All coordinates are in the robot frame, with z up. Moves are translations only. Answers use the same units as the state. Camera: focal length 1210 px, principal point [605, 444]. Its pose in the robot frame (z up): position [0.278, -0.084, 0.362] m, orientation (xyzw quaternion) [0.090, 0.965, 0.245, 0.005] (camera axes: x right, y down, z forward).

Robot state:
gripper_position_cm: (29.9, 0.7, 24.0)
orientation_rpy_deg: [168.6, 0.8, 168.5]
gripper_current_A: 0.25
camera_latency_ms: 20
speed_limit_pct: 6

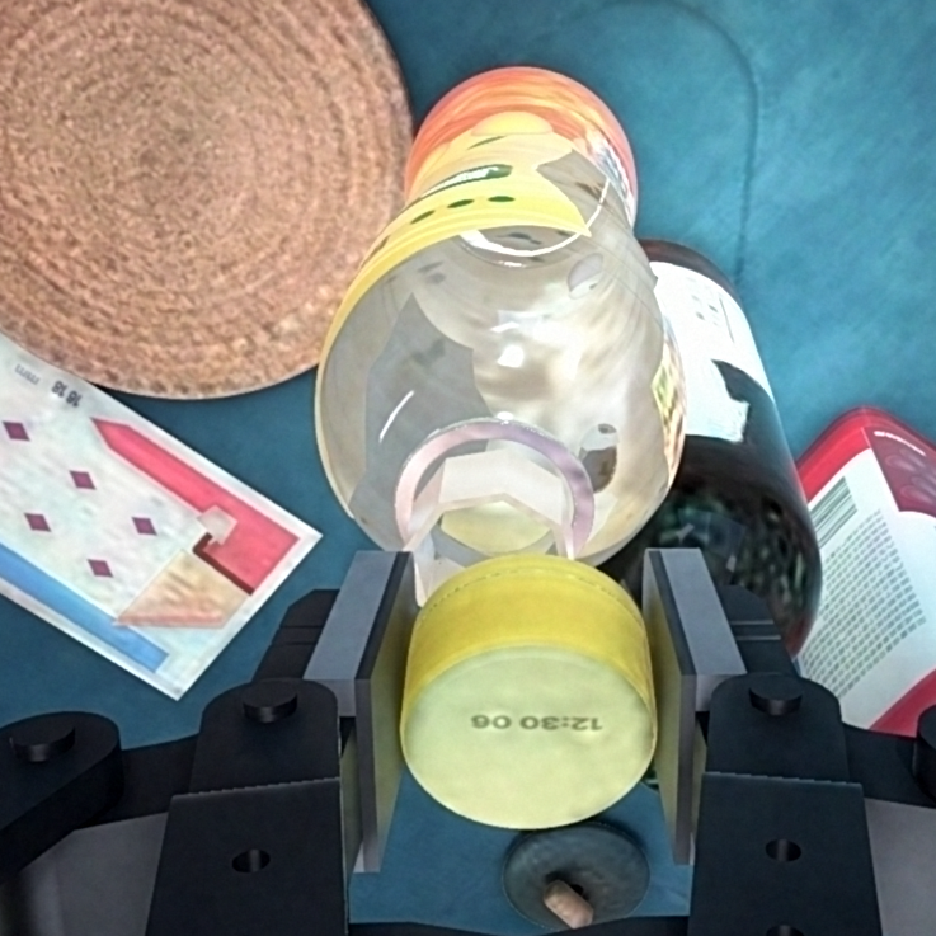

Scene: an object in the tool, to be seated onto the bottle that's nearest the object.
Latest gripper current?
0.25 A
